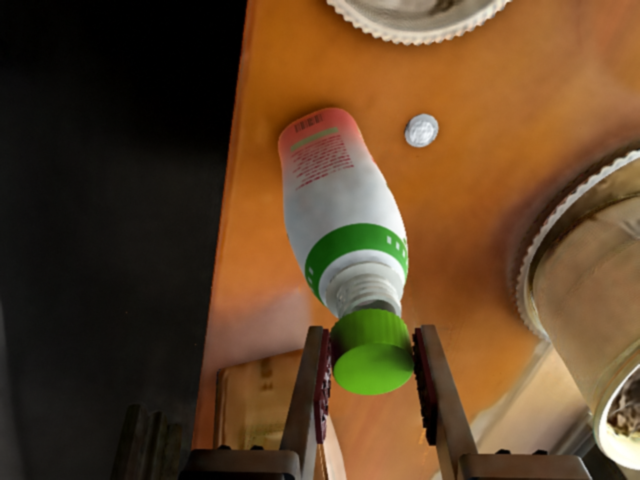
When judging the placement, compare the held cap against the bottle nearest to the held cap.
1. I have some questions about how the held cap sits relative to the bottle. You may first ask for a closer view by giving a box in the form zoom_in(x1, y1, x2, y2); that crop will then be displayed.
zoom_in(270, 270, 410, 410)
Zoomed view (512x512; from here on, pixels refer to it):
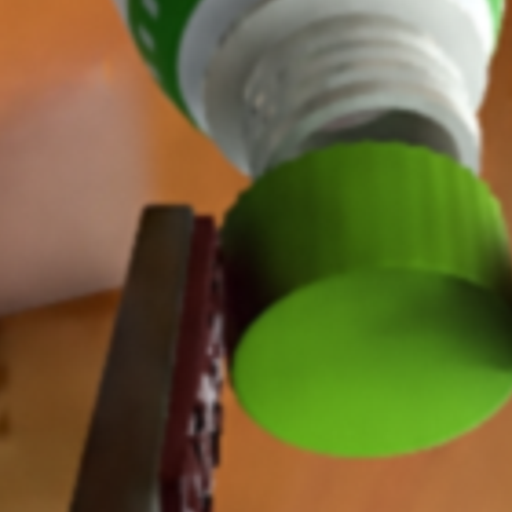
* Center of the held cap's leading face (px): [359, 245]
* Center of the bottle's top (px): [371, 177]
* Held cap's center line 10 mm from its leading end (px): [371, 319]
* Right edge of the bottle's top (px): [479, 148]
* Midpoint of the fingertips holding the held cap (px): [372, 278]
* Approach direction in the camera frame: [-0.11, -0.55, 0.83]
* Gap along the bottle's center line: 8.2 mm
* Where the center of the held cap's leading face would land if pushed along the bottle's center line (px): [344, 192]
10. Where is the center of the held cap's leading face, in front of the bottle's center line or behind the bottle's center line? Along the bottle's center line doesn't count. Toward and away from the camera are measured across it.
Behind
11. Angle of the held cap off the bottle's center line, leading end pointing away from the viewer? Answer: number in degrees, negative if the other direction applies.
-1
